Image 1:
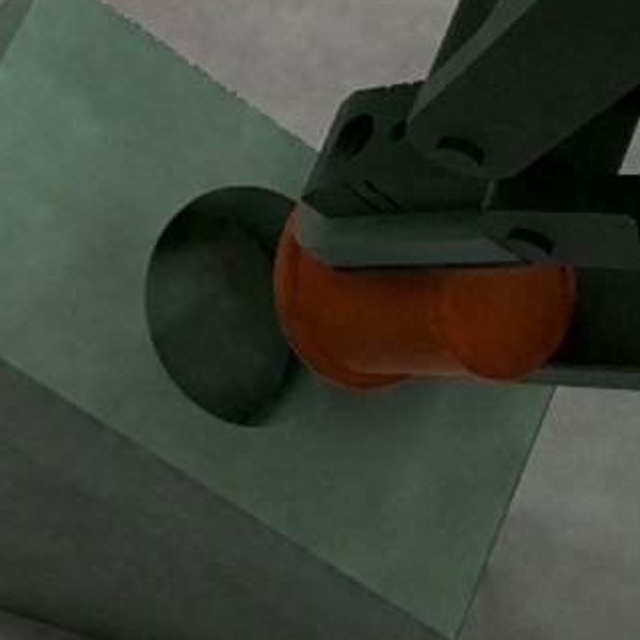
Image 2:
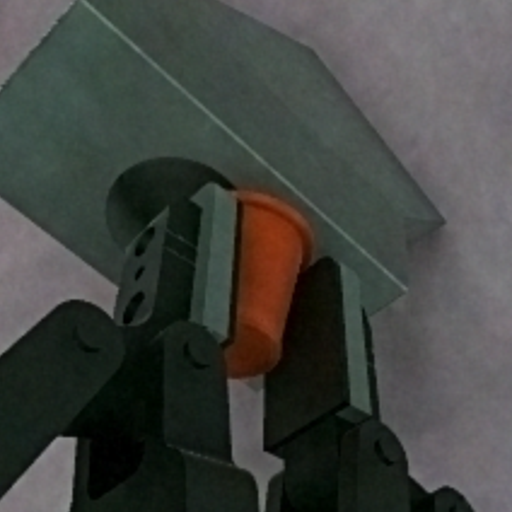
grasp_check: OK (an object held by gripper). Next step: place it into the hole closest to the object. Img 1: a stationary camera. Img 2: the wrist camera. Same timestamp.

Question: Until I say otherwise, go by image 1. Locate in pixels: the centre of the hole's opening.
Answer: (253, 305)
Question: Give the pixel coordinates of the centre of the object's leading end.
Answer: (367, 274)
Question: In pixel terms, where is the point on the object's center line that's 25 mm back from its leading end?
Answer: (489, 291)
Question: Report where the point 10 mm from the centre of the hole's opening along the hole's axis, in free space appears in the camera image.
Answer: (292, 295)
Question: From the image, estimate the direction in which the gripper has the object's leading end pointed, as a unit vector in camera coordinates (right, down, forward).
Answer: [-0.44, -0.08, 0.89]
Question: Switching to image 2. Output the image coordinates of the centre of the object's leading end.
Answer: (242, 238)
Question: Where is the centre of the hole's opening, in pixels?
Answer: (177, 221)
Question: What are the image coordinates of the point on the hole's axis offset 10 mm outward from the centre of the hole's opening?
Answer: (169, 247)
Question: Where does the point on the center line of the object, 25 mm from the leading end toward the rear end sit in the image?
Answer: (227, 334)
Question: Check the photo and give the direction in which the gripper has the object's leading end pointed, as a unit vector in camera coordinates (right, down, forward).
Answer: [0.11, -0.76, 0.64]
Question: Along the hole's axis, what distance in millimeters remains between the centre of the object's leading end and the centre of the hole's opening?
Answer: 5.4 mm
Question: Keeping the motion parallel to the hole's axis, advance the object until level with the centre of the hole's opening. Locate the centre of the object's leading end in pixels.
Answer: (245, 224)
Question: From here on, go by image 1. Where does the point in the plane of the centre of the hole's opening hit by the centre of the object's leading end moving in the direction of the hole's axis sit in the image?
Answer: (344, 280)
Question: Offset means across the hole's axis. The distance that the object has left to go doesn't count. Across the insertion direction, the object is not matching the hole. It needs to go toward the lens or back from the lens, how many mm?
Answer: Toward the lens, 15.3 mm.
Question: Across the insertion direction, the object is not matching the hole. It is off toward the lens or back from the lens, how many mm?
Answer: Back from the lens, 15.3 mm.
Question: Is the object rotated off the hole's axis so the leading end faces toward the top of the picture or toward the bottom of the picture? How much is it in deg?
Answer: up, 14 deg
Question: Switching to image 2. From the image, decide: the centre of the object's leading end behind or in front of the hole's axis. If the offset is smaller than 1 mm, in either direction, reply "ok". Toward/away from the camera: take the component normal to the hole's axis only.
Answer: in front
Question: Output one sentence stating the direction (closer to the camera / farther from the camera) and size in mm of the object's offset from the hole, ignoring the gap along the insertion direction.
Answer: The object is 3.9 mm closer to the camera.
